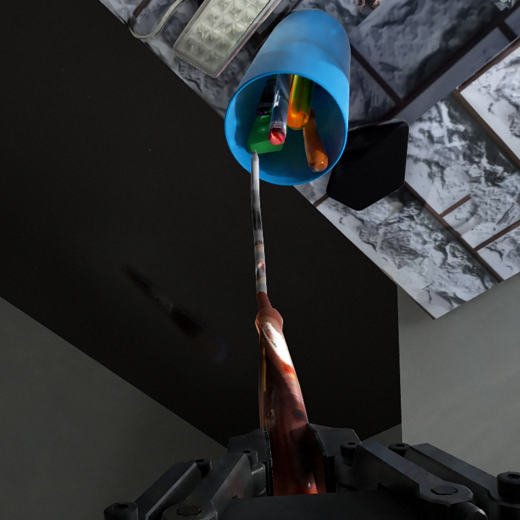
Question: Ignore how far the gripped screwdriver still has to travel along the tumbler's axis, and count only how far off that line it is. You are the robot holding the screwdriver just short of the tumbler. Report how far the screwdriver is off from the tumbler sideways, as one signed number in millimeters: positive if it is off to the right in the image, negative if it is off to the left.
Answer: -15 mm

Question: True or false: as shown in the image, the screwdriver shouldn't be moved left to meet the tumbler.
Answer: True

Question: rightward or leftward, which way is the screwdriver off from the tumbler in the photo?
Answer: leftward

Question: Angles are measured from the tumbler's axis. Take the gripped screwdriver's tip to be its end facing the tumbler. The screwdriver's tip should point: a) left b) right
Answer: b

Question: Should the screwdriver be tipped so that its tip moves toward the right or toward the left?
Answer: Its tip should move toward the right.

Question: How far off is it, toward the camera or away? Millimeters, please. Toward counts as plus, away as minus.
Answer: -11 mm

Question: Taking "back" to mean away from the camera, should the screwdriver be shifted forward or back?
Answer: forward

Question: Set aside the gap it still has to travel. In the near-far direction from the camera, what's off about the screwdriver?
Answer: It's too far from the camera.
